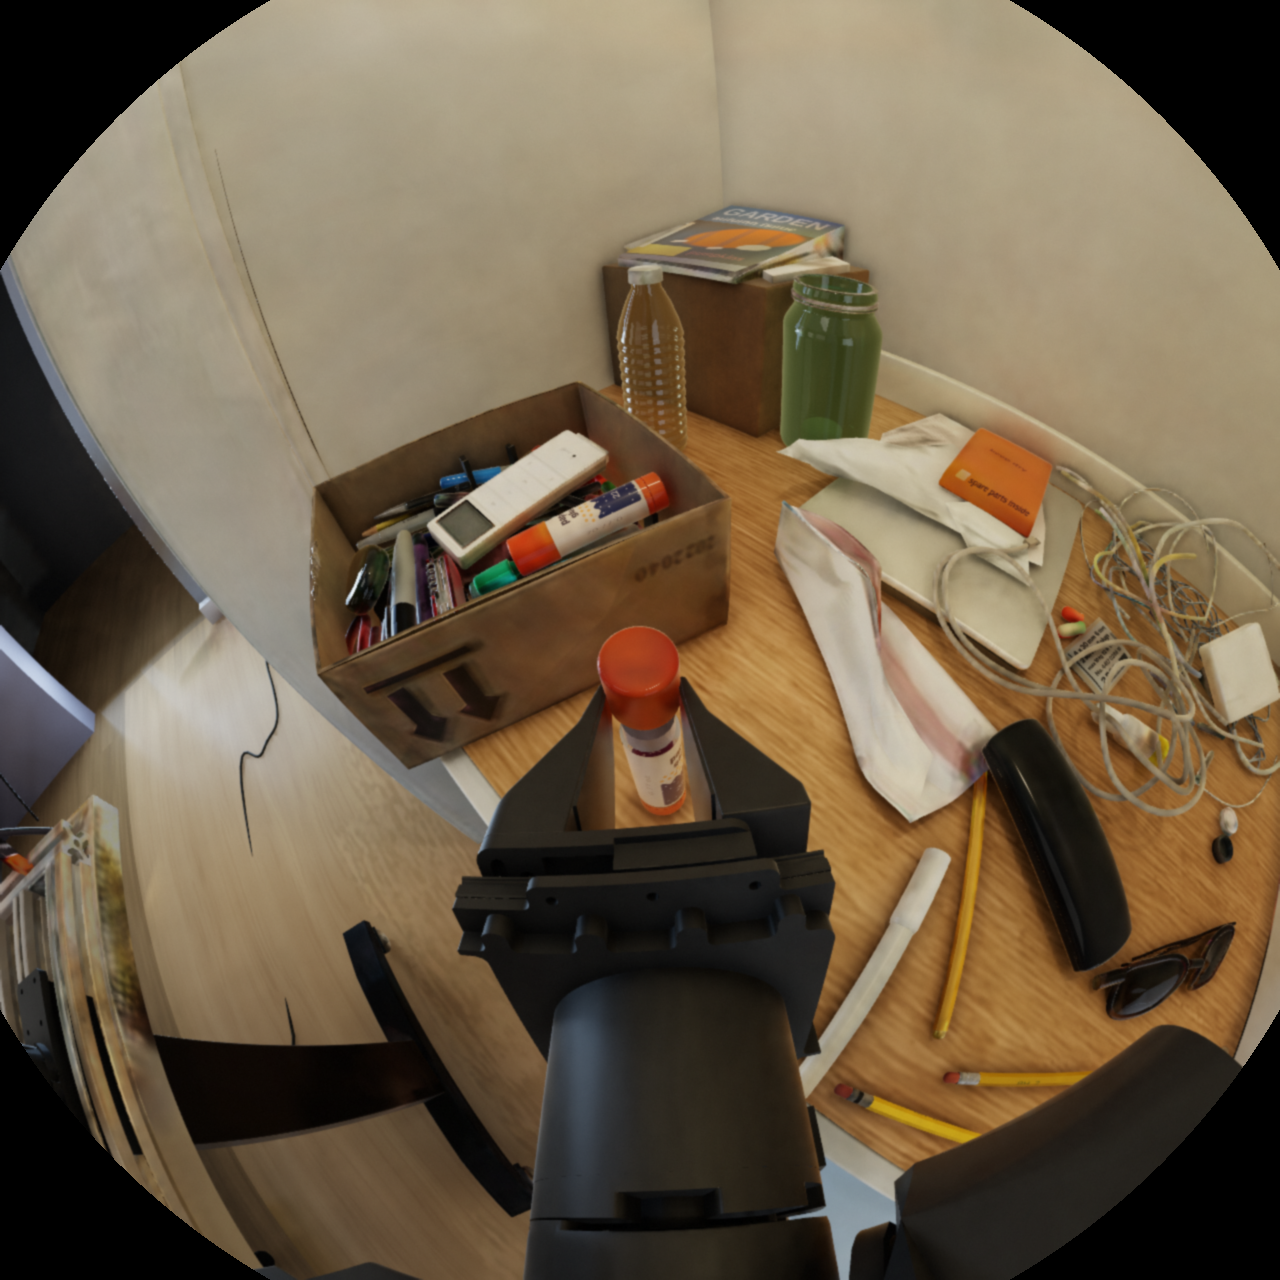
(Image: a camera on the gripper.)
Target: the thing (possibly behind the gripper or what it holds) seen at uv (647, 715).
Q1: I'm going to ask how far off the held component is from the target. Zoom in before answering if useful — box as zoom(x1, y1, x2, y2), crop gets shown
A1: zoom(530, 610, 710, 790)
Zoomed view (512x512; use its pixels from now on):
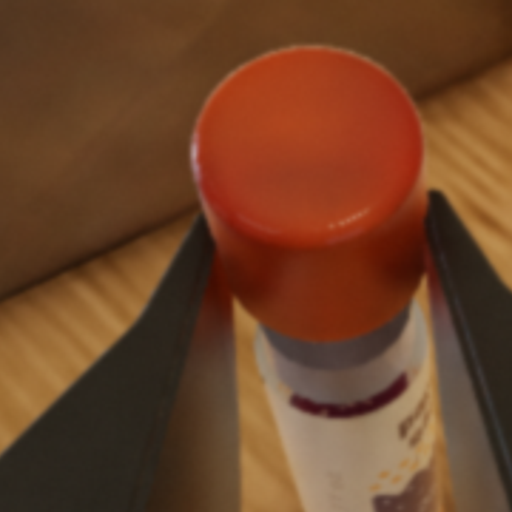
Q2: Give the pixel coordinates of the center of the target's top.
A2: (334, 300)
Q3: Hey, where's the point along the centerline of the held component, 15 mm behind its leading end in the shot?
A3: (318, 191)
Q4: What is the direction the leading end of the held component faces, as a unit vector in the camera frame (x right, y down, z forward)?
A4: [0.06, 0.53, 0.84]
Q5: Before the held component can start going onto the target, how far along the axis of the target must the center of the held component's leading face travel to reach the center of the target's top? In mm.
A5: 18 mm
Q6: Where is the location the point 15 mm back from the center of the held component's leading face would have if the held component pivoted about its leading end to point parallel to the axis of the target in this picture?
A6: (314, 181)
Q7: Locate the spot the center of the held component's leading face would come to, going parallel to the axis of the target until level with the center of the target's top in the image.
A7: (335, 313)
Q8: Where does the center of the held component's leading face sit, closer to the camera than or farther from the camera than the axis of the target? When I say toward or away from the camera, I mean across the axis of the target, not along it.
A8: closer
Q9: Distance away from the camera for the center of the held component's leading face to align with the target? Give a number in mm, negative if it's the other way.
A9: 2
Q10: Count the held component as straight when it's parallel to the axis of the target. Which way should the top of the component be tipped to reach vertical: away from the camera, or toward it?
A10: away
